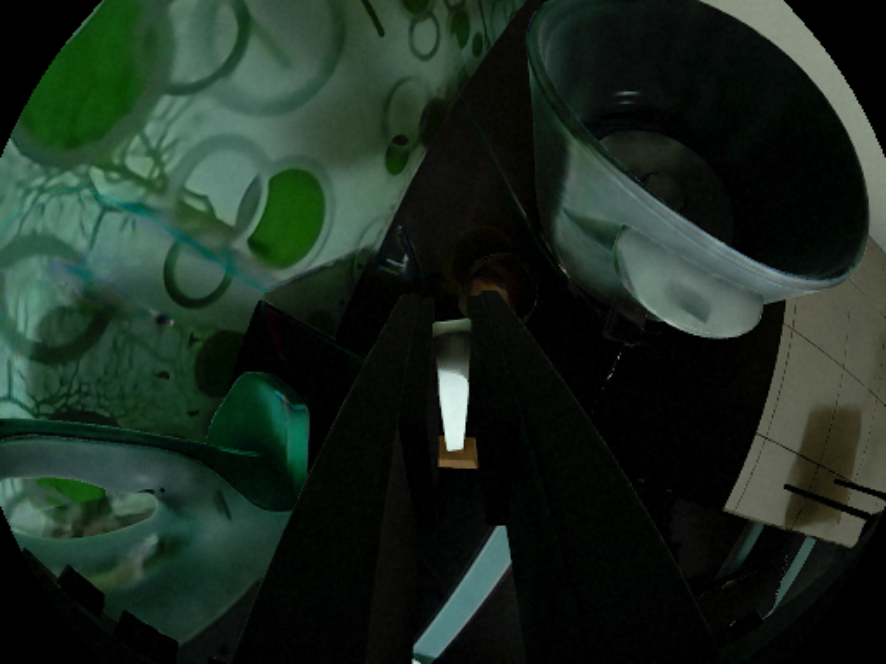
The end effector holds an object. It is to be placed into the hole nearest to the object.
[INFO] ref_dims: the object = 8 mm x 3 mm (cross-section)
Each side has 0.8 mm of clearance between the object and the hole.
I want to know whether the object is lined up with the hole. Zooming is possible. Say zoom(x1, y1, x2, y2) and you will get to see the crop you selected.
zoom(360, 370, 540, 550)
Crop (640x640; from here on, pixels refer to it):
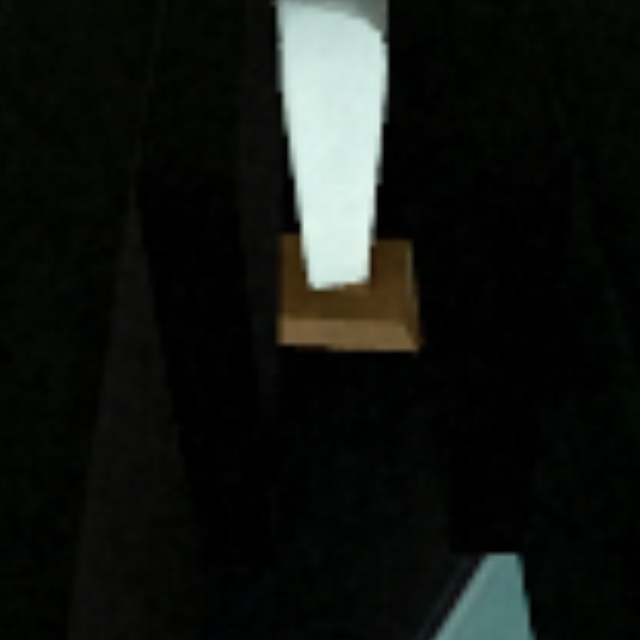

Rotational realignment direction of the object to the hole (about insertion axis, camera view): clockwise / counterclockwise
clockwise

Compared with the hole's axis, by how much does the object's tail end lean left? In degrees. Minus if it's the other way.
-7

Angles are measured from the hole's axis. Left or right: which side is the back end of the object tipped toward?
Right

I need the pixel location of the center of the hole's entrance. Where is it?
(342, 274)

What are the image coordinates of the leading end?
(337, 273)

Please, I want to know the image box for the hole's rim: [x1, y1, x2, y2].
[307, 257, 376, 291]

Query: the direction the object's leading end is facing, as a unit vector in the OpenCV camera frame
[0.04, 0.52, 0.85]

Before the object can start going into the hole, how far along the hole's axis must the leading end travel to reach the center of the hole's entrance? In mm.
Can't tell exactly when looking along the axis: about 0 to 10 mm. A side view would settle it.

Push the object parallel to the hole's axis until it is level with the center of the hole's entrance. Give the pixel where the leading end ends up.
(339, 277)
